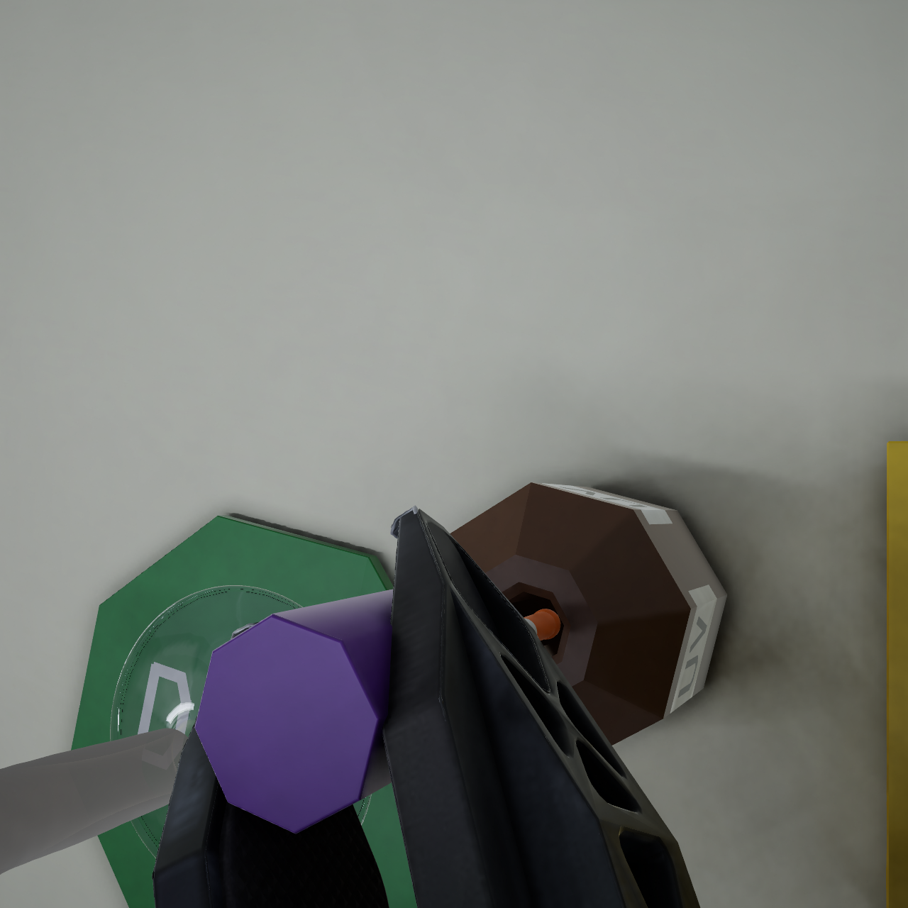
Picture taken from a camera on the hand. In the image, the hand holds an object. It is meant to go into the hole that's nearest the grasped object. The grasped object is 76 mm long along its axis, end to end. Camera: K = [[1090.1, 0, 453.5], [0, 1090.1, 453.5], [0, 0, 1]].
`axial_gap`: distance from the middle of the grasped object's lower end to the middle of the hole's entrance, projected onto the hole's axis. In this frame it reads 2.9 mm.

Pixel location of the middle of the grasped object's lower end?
(550, 622)
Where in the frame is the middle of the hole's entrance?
(525, 630)
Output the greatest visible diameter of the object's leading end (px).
28
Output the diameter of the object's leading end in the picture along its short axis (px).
26
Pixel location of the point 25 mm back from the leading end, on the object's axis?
(490, 644)
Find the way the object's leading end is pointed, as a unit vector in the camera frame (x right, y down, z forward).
[0.39, 0.02, 0.92]
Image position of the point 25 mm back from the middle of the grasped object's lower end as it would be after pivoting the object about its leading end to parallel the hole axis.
(489, 639)
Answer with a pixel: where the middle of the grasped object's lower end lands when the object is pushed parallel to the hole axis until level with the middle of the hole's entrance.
(556, 620)
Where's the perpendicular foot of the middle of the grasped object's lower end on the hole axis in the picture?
(518, 631)
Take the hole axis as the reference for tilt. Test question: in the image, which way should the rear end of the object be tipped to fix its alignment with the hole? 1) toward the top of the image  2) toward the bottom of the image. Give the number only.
1
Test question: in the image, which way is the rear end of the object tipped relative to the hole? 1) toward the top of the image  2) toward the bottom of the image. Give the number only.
2
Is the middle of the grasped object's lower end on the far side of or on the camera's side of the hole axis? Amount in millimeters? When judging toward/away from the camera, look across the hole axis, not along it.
5.4 mm to the camera's side
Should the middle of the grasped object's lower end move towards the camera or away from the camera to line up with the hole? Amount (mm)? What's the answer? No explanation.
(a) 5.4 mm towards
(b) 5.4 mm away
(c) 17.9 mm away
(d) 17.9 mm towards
b
